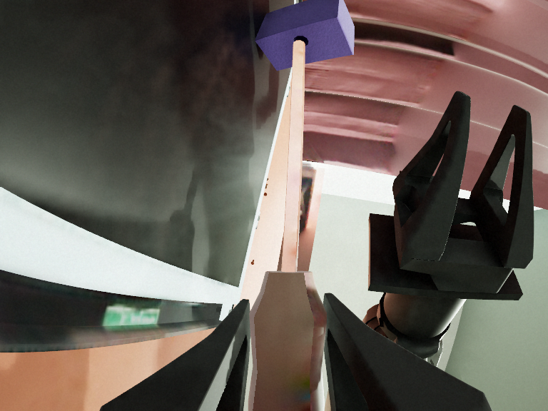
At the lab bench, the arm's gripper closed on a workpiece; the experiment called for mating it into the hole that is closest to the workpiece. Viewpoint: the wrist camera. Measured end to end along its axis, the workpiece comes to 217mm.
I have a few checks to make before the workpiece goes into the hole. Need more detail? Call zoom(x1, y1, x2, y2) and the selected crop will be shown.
zoom(240, 0, 340, 100)
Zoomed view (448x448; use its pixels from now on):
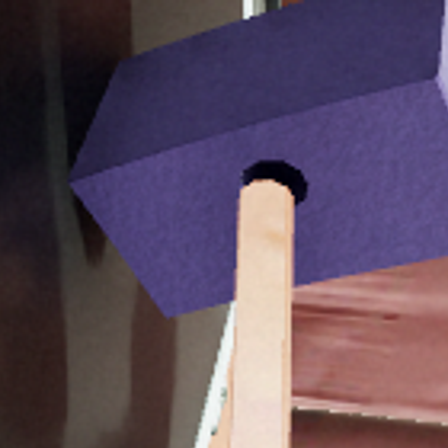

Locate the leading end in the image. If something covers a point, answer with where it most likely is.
(265, 197)

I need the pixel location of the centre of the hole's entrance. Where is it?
(273, 186)

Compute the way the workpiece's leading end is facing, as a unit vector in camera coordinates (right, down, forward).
[0.04, -0.98, 0.18]

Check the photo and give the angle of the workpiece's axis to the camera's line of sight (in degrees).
46 degrees

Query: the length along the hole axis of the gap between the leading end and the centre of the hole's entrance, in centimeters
0.70 cm

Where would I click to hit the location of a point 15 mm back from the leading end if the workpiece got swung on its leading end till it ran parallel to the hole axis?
(245, 280)

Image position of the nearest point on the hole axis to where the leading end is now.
(265, 220)

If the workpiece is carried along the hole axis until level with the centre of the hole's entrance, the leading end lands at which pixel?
(274, 162)

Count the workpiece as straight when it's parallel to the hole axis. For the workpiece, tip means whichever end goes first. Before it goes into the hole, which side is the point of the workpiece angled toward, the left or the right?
It's angled toward the left.

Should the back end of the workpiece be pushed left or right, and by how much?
Left, 10°

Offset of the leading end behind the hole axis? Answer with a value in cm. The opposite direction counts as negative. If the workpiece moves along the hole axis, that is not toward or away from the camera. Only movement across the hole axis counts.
-0.35

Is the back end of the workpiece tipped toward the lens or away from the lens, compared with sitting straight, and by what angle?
Away from the lens, 7°

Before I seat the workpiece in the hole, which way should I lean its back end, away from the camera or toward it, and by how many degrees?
Toward the camera, by 7 degrees.
